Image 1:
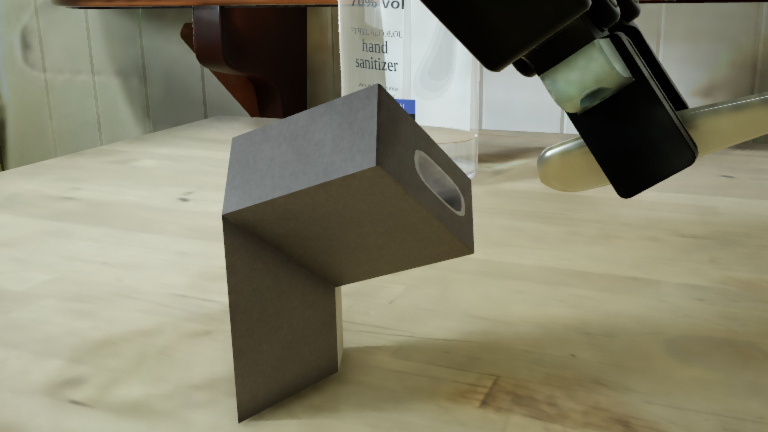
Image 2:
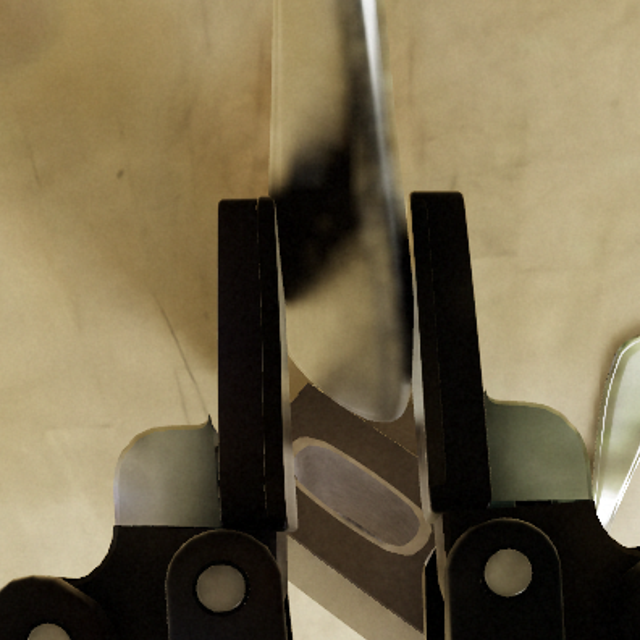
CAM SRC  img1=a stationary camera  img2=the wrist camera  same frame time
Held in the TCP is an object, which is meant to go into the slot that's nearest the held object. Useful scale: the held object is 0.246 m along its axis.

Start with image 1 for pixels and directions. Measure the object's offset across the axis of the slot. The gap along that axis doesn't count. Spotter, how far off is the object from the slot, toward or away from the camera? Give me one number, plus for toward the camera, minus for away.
-0.8 mm
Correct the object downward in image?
No
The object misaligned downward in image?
Yes
